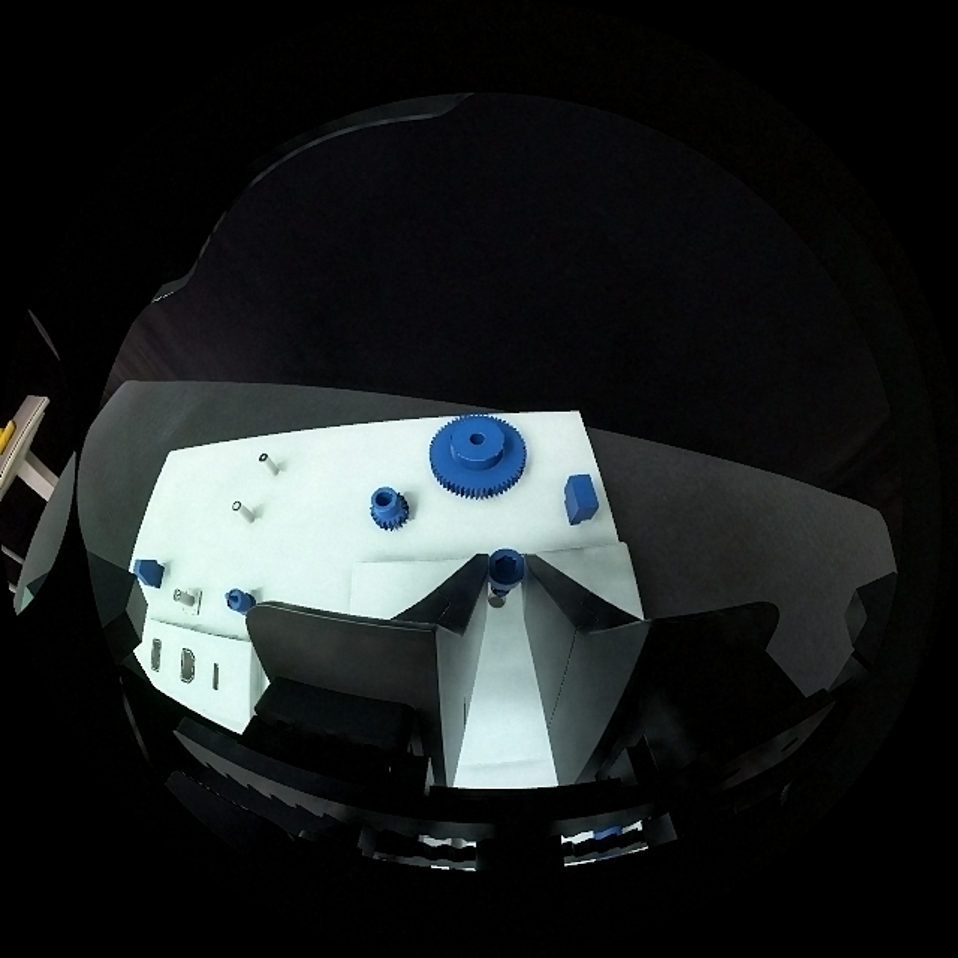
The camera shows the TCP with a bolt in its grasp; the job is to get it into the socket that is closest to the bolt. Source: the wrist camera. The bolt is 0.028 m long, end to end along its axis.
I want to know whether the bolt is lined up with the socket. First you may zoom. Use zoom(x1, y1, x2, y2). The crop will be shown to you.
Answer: zoom(410, 520, 560, 670)
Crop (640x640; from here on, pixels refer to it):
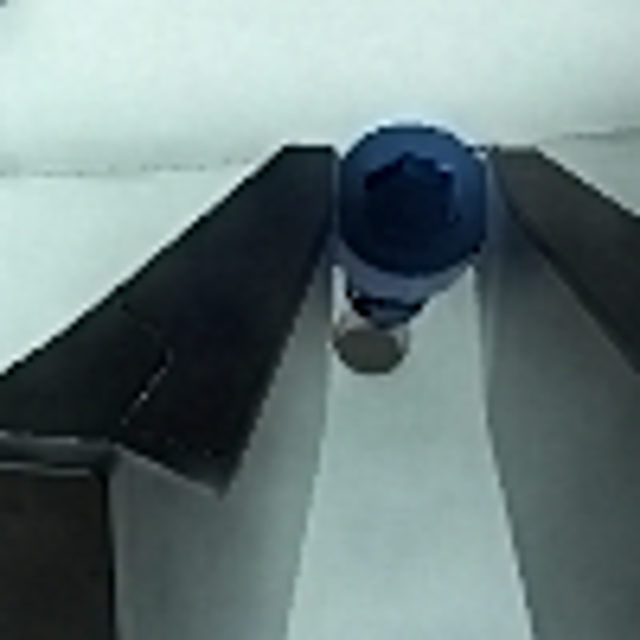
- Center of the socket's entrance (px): x=372, y=337
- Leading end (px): x=386, y=286
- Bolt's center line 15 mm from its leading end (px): x=398, y=244
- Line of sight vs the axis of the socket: 12°
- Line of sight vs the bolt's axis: 14°
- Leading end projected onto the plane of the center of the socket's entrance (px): x=370, y=351
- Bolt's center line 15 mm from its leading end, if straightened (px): x=396, y=243
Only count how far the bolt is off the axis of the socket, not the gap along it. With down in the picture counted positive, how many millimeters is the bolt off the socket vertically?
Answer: 1.7 mm
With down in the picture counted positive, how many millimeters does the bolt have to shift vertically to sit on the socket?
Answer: -1.7 mm
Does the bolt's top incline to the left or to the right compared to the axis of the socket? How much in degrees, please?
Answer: Right, 1°
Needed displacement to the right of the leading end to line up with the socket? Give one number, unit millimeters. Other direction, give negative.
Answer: 0.3
